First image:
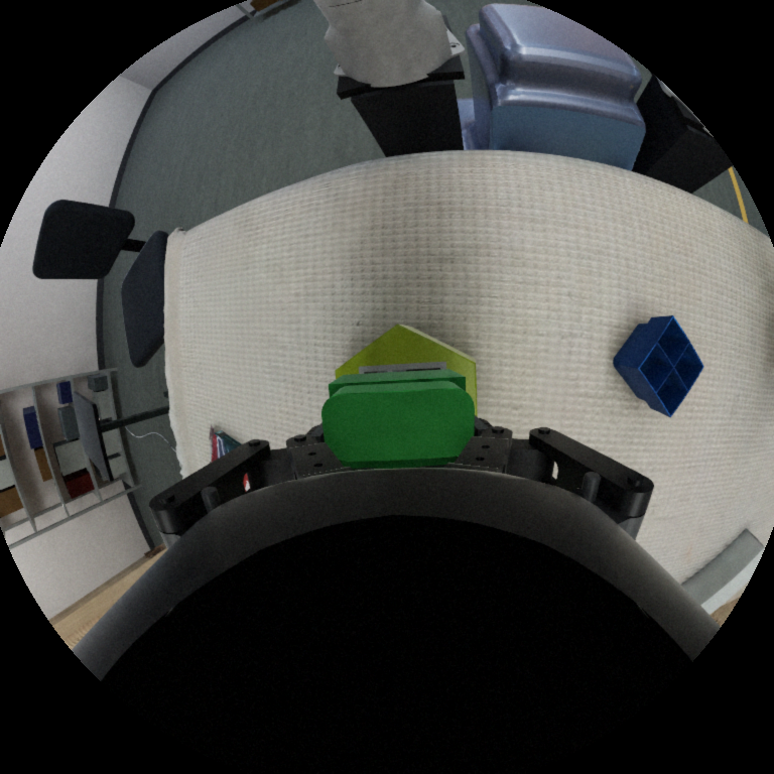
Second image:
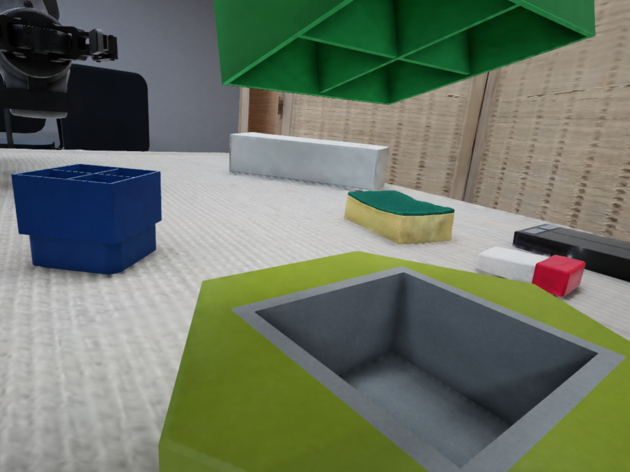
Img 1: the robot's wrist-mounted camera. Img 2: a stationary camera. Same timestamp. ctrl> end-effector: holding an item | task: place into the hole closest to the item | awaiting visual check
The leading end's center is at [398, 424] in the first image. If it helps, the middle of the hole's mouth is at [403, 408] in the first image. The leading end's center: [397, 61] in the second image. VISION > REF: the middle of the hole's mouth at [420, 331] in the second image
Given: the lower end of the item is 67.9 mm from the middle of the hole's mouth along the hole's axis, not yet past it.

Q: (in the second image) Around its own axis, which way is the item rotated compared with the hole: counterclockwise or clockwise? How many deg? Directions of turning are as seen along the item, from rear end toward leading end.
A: 1.5° clockwise
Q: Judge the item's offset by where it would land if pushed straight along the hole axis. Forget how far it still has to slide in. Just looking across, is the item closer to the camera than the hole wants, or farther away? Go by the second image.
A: farther away
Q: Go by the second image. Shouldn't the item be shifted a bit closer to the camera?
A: Yes
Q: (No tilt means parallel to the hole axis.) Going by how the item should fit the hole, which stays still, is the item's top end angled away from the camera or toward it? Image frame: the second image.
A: The top end is angled 9.8 degrees away from the camera.
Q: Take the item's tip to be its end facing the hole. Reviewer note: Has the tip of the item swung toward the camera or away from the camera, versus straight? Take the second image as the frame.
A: The tip has swung 9.8° toward the camera.
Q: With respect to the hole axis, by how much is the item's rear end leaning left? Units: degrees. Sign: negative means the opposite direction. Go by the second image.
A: 11.8
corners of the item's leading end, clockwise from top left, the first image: [342, 374], [450, 369], [450, 468], [351, 472]
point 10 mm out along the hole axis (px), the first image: [400, 411]
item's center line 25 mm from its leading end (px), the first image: [399, 438]
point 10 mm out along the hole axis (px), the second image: [426, 298]
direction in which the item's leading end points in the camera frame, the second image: [0.08, 0.99, 0.07]
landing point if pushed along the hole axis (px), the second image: [365, 316]
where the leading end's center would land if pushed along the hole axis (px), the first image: [419, 400]
